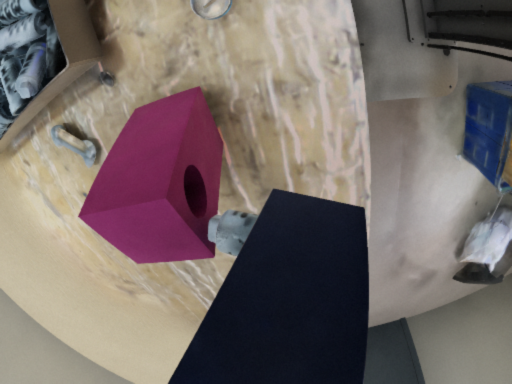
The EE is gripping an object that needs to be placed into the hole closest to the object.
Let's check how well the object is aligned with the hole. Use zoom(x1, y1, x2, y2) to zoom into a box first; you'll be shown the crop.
zoom(120, 130, 330, 340)
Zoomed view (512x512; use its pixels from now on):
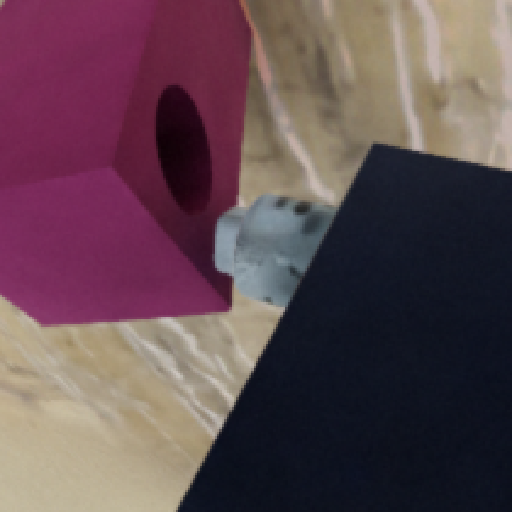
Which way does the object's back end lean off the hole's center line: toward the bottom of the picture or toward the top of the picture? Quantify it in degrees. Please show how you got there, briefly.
Leading end at (223, 236)
10 mm back along its center line: (295, 254)
If it were straight, that would be at (296, 225)
The difference has a component of 27.3 px toward the bottom of the picture
At about 7.84 px/mm, that's 27.3 / 7.84 = 3.5 mm
Its back end leans asin(3.5 / 10) = 20° that way, so its leading end points toward the top of the picture
So: down, 20°
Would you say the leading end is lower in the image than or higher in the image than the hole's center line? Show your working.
Leading end at (223, 236), hole at (186, 149)
Gap along the axis ≈ 2.6 mm
Pushed straight in, it lands at (205, 239)
Its miss has a component of 91.7 px toward the bottom of the picture
Scale that way ≈ 7.63 px/mm
Offset = 91.7 / 7.63 = 12.0 mm
So: lower
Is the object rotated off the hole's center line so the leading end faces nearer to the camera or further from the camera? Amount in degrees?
further, 5°
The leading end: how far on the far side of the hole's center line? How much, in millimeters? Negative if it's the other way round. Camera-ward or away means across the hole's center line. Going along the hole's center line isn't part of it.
1.4
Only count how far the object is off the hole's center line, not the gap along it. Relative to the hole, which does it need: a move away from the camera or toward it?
toward
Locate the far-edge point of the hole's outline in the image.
(209, 150)
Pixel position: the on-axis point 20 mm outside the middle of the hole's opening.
(335, 121)
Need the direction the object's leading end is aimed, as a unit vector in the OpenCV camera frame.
[-0.96, -0.18, 0.23]
